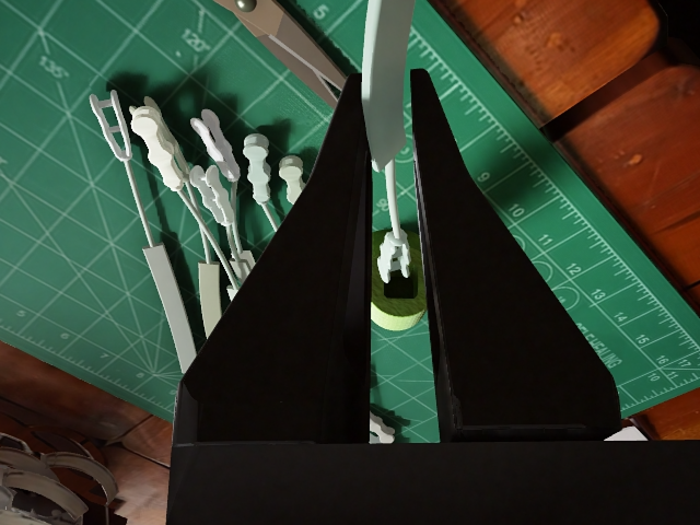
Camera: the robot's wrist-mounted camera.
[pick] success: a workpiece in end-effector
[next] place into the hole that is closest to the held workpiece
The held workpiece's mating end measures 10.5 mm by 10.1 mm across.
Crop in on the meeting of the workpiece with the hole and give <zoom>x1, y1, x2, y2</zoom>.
<zoom>360, 230, 470, 340</zoom>
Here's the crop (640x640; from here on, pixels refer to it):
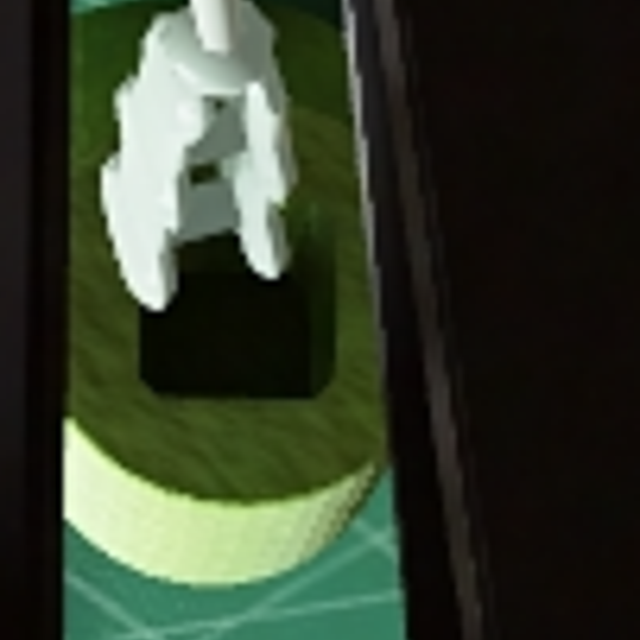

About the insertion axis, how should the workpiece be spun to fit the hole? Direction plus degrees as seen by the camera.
CW 17°

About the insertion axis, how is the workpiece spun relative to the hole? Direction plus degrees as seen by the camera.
CCW 17°

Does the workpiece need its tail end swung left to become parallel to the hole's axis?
Yes

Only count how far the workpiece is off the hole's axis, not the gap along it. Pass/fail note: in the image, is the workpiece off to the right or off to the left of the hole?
Off to the left

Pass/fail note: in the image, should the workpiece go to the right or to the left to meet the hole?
To the right

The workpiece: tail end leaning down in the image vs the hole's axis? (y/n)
No

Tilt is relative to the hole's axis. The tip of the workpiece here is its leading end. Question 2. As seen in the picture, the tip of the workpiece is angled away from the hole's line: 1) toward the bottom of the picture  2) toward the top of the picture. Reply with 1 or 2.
1

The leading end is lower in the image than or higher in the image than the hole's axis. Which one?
Higher

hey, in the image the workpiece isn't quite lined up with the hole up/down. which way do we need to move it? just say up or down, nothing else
down
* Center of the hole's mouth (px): (238, 297)
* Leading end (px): (190, 238)
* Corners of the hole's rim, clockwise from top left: (141, 196), (337, 200), (337, 400), (138, 395)
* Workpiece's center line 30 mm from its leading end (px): (240, 47)
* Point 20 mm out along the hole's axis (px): (258, 227)
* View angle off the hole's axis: 13°
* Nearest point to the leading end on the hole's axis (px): (247, 264)
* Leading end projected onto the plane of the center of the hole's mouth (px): (183, 272)
